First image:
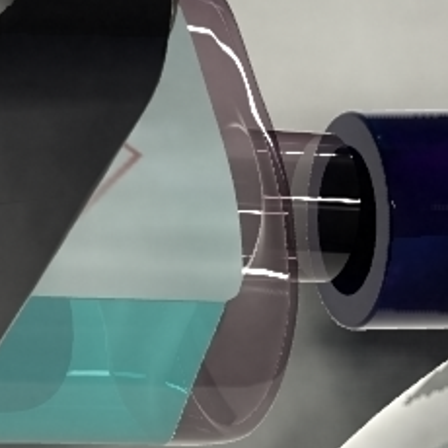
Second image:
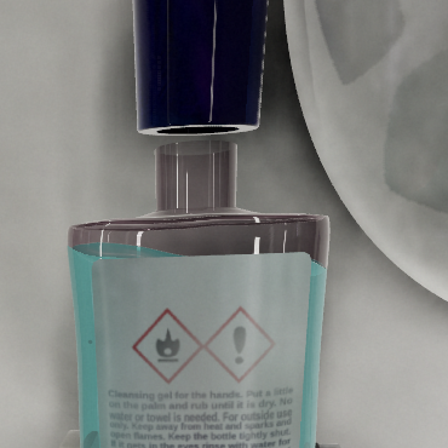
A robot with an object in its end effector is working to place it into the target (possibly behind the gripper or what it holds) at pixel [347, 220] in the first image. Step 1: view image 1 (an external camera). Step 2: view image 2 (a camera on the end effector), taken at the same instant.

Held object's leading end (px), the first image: (323, 207)
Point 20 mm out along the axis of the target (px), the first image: (160, 224)
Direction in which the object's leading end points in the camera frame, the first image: [0.89, 0.04, 0.46]
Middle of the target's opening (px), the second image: (197, 129)
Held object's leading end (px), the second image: (195, 148)
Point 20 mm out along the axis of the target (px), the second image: (197, 243)
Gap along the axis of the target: 3 mm
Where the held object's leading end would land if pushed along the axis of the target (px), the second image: (195, 128)
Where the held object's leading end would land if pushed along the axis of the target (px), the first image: (352, 206)

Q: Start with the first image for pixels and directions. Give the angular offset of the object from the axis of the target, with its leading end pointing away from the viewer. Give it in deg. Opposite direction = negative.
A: +4

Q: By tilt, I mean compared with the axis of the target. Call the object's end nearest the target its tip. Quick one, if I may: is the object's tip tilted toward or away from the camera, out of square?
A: Away

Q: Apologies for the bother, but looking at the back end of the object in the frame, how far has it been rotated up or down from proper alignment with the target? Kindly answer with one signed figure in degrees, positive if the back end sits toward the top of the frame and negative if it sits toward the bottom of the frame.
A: +3°

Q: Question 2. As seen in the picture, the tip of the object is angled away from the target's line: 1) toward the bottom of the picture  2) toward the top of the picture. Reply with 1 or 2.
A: 1

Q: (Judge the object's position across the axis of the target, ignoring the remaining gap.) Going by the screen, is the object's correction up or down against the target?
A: The correction is down on the screen.

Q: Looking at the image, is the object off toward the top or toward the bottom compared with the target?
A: It's off toward the top of the image.

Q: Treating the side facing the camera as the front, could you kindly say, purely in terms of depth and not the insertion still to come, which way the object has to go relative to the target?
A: Toward the back

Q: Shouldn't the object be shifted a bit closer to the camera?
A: No

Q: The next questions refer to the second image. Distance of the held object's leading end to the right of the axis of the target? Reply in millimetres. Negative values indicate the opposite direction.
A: 0

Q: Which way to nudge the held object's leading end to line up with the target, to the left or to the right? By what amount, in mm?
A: 0 mm
